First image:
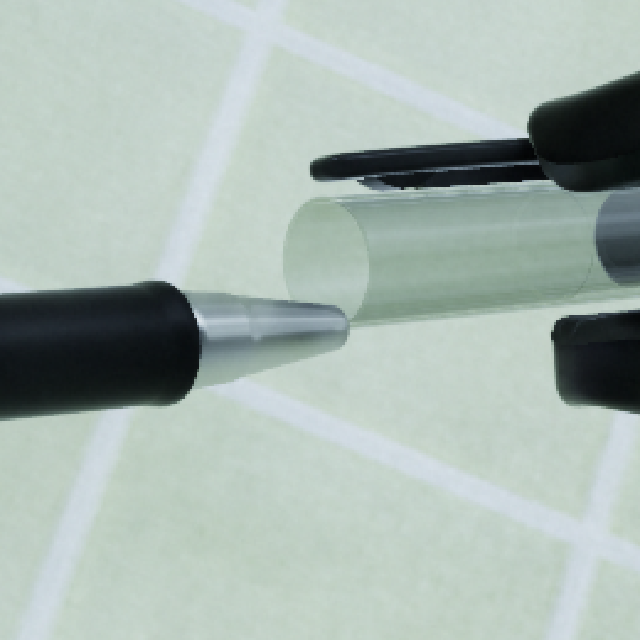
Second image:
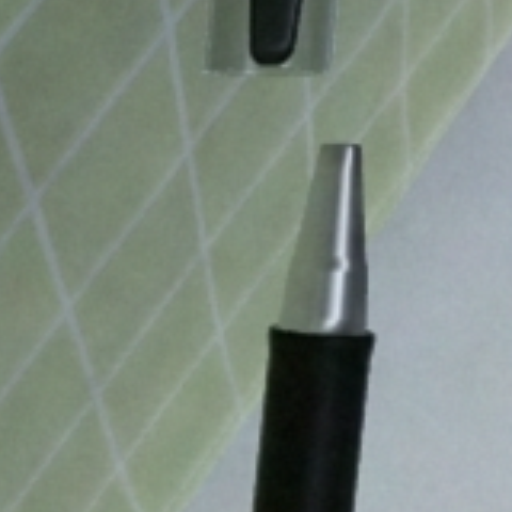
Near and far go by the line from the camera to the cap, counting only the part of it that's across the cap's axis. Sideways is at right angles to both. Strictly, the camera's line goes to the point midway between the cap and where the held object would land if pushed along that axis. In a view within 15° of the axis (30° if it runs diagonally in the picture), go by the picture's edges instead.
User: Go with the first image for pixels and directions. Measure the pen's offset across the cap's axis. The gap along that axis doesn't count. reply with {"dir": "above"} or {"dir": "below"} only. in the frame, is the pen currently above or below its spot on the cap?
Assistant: {"dir": "below"}
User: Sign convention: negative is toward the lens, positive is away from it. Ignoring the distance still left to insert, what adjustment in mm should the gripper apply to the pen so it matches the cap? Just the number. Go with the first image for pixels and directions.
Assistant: 6.6
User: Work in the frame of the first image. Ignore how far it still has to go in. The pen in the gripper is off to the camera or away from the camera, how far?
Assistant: To the camera, 6.6 mm.
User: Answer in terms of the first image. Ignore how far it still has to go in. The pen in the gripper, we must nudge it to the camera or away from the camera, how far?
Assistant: Away from the camera, 6.6 mm.
